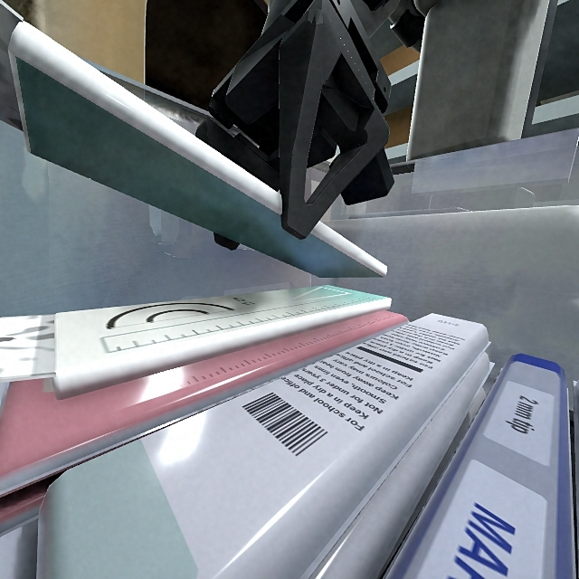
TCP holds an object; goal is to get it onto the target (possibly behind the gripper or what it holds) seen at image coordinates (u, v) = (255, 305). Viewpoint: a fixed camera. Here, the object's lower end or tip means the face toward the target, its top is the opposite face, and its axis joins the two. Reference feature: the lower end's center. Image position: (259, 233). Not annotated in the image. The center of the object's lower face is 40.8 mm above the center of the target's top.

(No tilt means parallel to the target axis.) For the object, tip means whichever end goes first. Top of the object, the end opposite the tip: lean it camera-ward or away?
Camera-ward
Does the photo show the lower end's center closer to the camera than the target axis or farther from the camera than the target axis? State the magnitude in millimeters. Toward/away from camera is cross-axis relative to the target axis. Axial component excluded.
Hard to tell from this view: probably between 1 mm closer and 9 mm farther. I'd look again from closer, or from another side.
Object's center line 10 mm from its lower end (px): (262, 217)
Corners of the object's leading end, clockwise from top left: (5, 46), (386, 277), (319, 278), (26, 152)
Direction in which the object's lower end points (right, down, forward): [-0.19, 0.97, -0.14]
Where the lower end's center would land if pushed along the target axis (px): (256, 303)
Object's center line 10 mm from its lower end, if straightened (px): (260, 215)
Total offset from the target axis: 5 mm
